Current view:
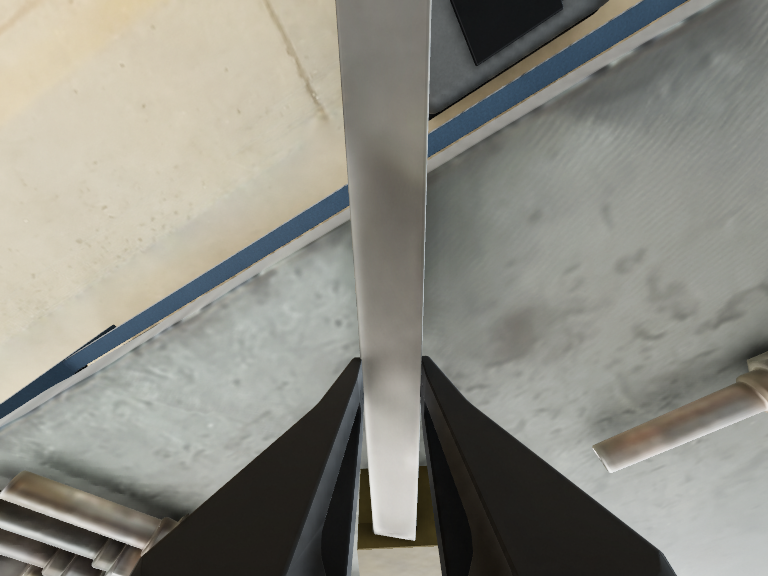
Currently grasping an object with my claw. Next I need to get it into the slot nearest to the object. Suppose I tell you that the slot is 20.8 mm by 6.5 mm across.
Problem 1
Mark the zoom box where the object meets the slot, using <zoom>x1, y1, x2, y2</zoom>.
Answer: <zoom>310, 406, 480, 576</zoom>
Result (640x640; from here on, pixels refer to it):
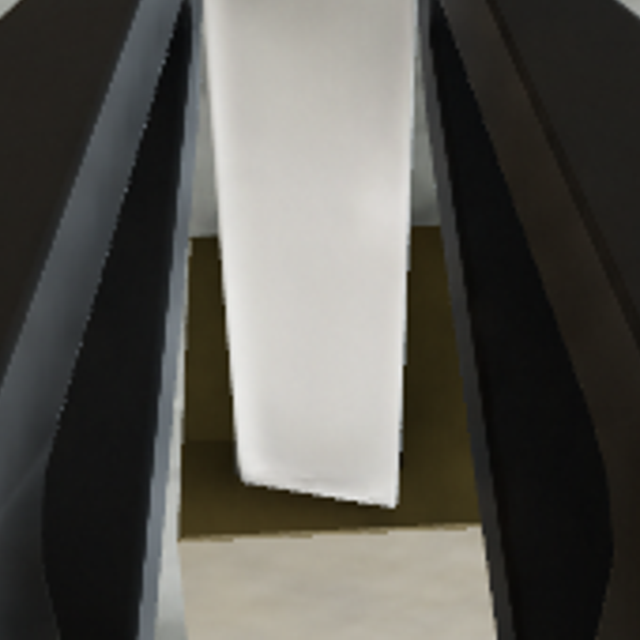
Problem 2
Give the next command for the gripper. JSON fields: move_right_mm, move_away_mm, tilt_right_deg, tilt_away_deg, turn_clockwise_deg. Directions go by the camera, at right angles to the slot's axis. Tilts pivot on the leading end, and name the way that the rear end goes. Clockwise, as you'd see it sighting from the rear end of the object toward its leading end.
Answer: {"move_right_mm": -0.1, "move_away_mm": 3.5, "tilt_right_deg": 0, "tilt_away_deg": 0, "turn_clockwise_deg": -11}
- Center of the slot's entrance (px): (318, 444)
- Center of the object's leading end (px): (319, 474)
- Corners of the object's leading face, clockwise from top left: (247, 440), (399, 465), (396, 510), (239, 484)
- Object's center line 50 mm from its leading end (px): (312, 190)
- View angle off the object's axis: 28.4°
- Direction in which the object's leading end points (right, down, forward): [0.03, 0.91, 0.41]
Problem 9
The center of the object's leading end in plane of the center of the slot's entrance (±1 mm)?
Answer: Yes
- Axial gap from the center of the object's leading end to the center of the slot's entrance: 0 mm
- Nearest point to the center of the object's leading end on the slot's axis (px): (318, 443)
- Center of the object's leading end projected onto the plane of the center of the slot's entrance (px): (319, 474)
